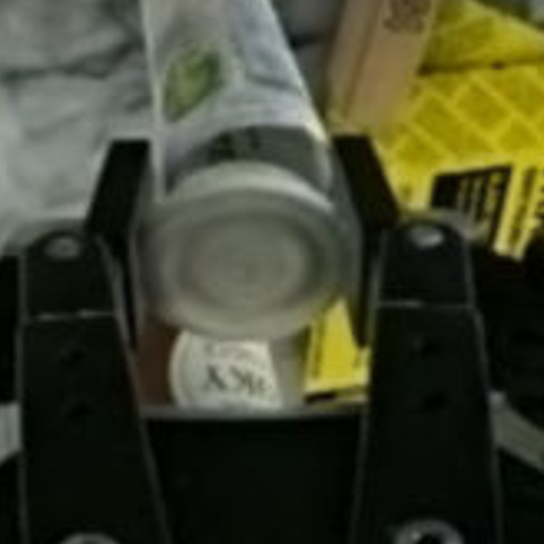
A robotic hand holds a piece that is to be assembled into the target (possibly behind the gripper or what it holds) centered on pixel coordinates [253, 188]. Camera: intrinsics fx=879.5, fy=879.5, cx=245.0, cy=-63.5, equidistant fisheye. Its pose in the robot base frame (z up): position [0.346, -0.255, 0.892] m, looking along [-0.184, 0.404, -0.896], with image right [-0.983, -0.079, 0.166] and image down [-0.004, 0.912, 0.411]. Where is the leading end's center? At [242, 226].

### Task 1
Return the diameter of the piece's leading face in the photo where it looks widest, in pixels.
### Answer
166

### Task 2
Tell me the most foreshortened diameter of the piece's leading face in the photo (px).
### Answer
123

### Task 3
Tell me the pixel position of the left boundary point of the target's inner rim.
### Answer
[174, 207]

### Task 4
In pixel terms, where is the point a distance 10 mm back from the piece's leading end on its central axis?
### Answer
[243, 268]

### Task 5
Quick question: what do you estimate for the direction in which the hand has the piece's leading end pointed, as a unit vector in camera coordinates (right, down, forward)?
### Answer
[-0.03, -0.38, 0.93]

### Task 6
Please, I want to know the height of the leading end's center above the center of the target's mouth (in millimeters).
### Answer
8.5

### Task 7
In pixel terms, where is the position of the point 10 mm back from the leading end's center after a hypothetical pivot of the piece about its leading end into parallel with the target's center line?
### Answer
[252, 269]

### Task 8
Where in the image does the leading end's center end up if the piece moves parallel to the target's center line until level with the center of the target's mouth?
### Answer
[234, 193]

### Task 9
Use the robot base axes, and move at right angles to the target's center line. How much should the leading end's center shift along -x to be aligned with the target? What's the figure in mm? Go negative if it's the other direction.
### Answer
3.3

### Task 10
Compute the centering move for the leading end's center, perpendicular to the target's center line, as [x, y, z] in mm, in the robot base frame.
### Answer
[-3.3, -1.0, 0.0]

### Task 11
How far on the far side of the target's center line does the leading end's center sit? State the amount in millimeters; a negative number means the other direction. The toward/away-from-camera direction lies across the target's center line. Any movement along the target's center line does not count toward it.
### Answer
0.1

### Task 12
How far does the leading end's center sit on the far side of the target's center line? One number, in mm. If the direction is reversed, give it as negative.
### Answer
0.1

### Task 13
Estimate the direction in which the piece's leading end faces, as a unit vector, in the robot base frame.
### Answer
[-0.14, 0.03, -0.99]

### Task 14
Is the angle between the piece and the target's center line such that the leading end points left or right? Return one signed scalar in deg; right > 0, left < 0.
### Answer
7

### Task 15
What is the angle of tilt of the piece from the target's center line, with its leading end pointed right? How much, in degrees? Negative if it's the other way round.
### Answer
7
